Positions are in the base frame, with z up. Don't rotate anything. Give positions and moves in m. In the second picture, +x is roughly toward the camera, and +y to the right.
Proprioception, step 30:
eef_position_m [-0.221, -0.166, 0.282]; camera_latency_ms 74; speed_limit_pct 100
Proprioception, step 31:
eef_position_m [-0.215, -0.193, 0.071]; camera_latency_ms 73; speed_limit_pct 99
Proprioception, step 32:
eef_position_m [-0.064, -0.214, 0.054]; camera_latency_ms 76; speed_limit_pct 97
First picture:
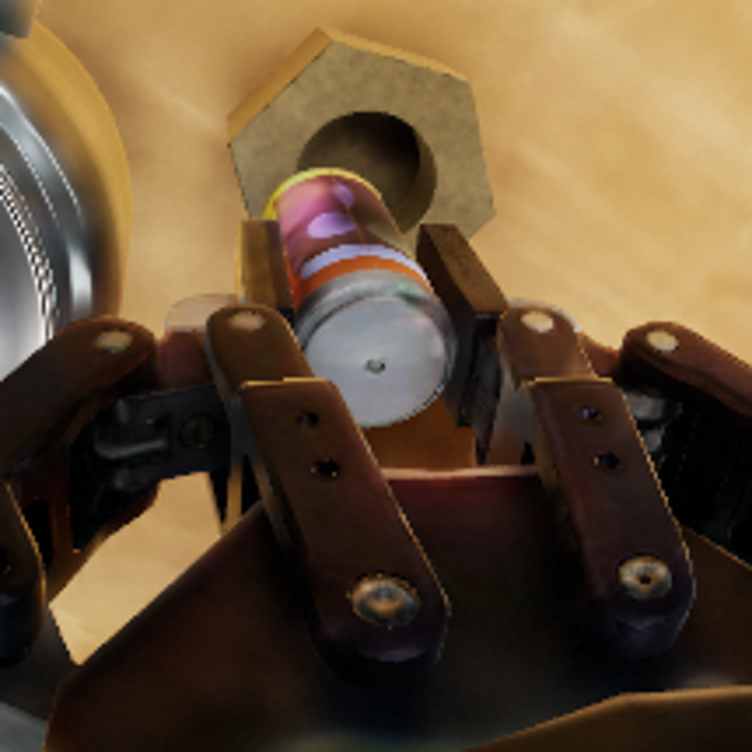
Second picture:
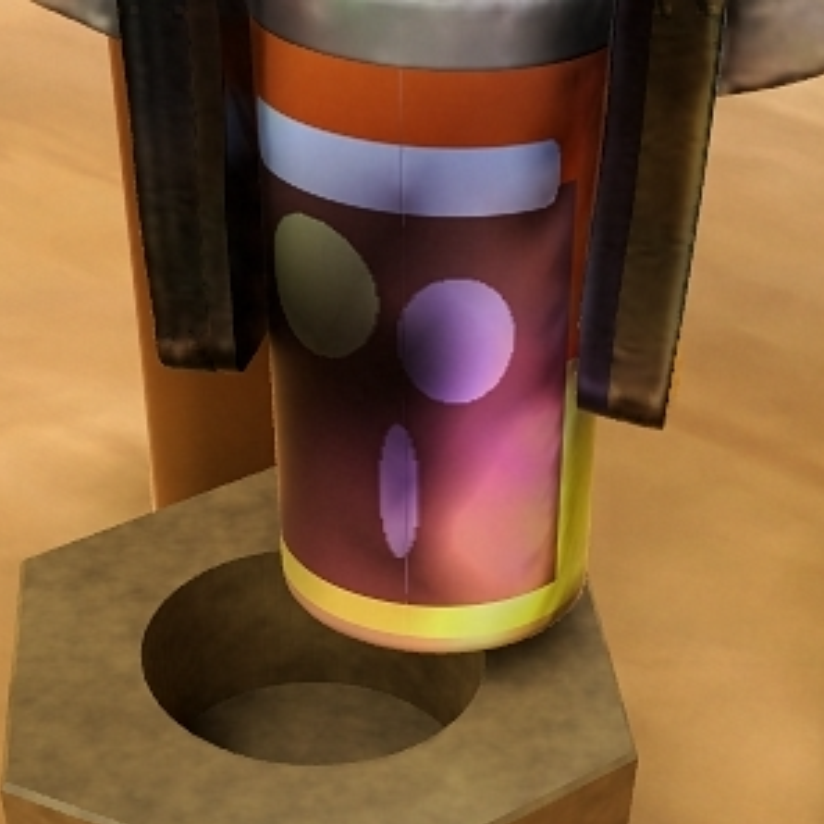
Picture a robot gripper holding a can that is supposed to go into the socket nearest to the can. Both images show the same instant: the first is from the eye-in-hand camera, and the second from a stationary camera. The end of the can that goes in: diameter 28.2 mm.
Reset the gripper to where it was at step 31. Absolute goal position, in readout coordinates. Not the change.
[-0.215, -0.193, 0.071]
